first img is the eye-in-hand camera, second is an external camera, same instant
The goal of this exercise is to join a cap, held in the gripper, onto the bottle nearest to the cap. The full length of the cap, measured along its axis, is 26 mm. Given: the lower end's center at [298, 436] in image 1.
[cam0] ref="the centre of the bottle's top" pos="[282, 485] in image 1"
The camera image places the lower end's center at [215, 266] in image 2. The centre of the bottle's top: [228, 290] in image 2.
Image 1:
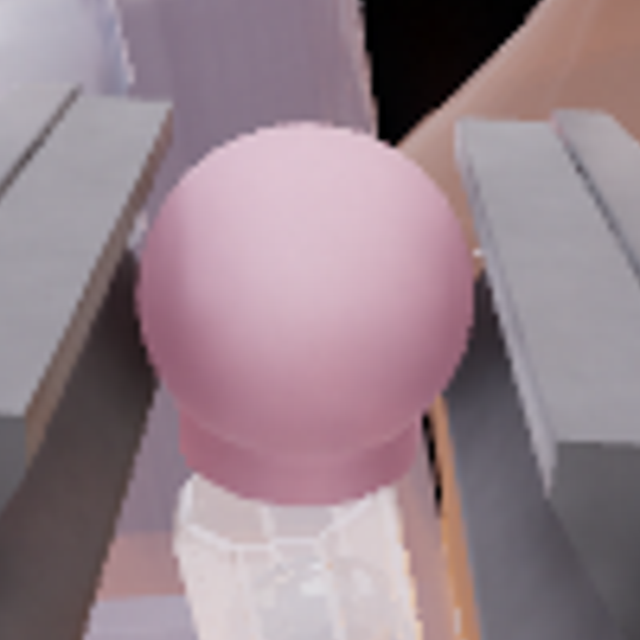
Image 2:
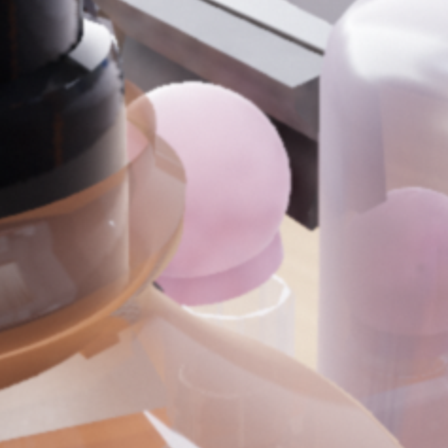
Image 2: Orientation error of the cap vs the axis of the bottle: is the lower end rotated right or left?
right
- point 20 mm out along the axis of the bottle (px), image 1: [233, 264]
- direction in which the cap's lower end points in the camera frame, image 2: [0.22, 0.82, 0.53]
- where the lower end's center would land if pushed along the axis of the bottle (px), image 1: [308, 481]
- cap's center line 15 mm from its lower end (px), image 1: [307, 268]
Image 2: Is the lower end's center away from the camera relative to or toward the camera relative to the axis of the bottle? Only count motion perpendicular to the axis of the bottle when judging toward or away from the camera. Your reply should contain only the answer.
toward
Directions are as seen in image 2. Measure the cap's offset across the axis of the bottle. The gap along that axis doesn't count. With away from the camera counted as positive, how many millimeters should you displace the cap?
1 mm
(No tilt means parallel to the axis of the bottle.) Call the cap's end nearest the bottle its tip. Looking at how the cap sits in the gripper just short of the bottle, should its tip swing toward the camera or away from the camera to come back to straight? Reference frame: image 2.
Its tip should swing 6° toward the camera.
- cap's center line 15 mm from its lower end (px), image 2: [188, 168]
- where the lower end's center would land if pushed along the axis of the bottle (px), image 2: [215, 294]
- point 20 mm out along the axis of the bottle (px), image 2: [226, 153]
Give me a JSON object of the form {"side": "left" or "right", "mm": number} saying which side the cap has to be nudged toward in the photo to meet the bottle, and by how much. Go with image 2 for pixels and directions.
{"side": "right", "mm": 2}
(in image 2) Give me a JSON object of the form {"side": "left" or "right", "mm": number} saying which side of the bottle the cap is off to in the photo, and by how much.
{"side": "left", "mm": 2}
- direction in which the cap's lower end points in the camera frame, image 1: [-0.06, 0.91, 0.41]
